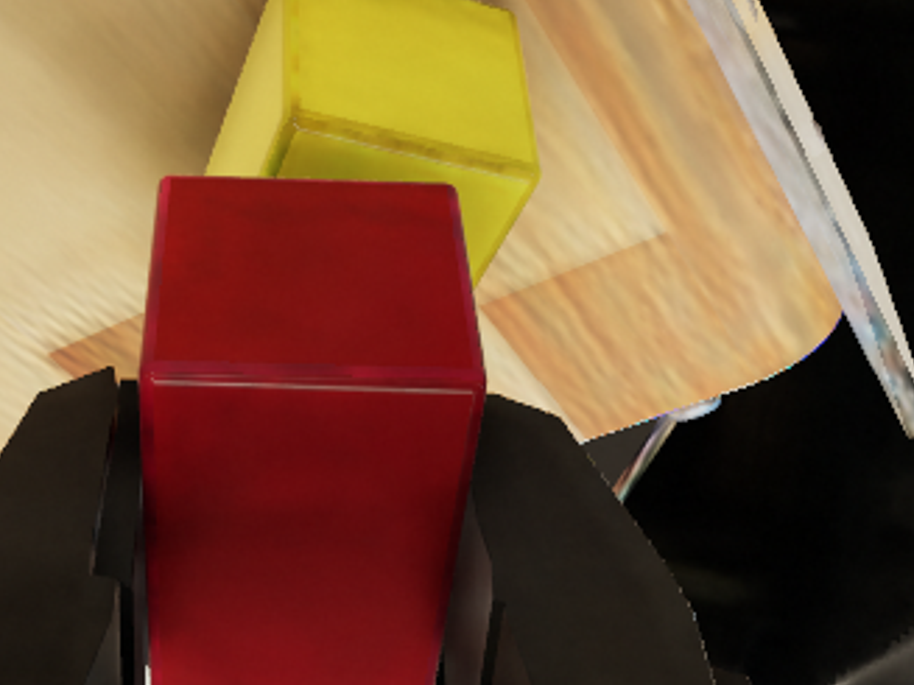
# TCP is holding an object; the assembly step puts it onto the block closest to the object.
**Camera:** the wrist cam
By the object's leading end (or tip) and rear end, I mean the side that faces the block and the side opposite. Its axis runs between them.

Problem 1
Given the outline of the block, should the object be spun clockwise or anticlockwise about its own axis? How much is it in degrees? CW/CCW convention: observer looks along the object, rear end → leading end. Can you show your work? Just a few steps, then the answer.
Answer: Across its leading end, its midline runs from (162, 393) to (427, 400)
Matched to the block, that would run from (166, 368) to (419, 424)
So it's rolled about 15° anticlockwise
So: clockwise, 15°
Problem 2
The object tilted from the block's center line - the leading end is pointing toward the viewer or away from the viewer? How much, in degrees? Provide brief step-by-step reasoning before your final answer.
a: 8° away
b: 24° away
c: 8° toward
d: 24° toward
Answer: Leading end at (295, 396)
20 mm back along its center line: (297, 531)
If it were straight, that would be at (297, 549)
The difference has a component of 15.6 px toward the viewer
At about 5.32 px/mm, that's 15.6 / 5.32 = 2.9 mm
Its rear end leans asin(2.9 / 20) = 8° that way, so its leading end points away from the viewer
So: a
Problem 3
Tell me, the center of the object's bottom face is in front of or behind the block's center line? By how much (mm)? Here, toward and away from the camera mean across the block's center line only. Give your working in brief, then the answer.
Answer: Leading end at (295, 396), block at (327, 330)
Gap along the axis ≈ 12.2 mm
Pushed straight on, it lands at (294, 314)
Its miss has a component of 15.8 px toward the viewer
Scale that way ≈ 5.58 px/mm
Offset = 15.8 / 5.58 = 2.8 mm
So: in front, 2.8 mm
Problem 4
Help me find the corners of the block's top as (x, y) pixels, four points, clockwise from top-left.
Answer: (285, 114), (549, 176), (359, 490), (148, 453)
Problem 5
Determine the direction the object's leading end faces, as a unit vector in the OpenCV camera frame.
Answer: [-0.01, -0.66, 0.75]
